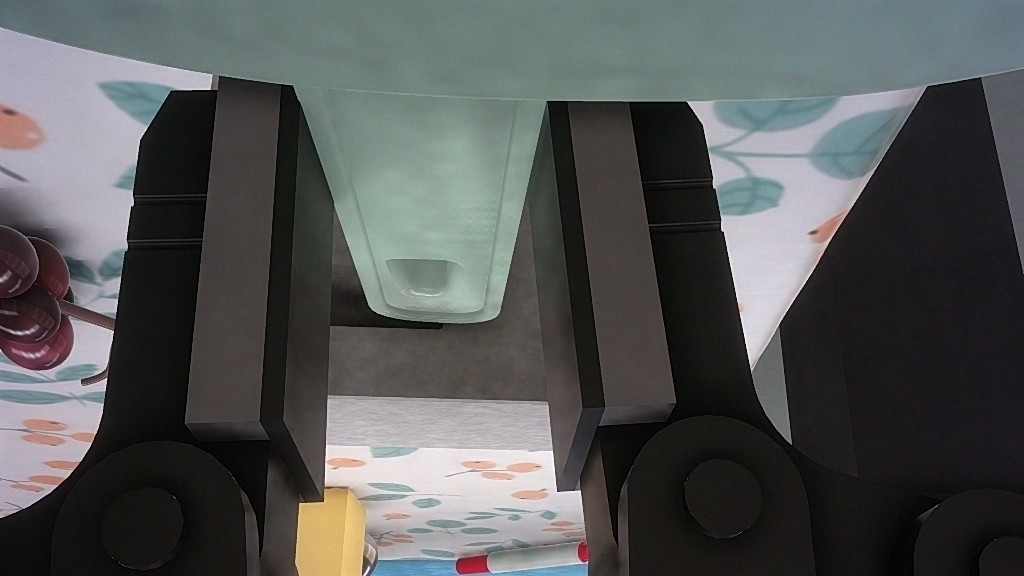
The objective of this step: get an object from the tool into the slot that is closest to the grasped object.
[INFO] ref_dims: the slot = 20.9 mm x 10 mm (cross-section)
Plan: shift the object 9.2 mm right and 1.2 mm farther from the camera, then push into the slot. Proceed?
No. That move goes the wrong way. Tilt the object's rear end 8° farther from the camera, pivoting on its leading end. Shift the object 9.2 mm left and 1.2 mm farther from the camera. Then guide it straight in.
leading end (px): (436, 297)
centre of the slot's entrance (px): (374, 296)
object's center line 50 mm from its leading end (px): (441, 169)
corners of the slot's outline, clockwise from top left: (306, 263), (445, 268), (443, 329), (300, 325)
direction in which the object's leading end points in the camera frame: [-0.08, 0.27, 0.96]
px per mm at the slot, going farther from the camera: 6.2
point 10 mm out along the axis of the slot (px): (370, 268)
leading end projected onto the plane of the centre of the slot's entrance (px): (436, 298)
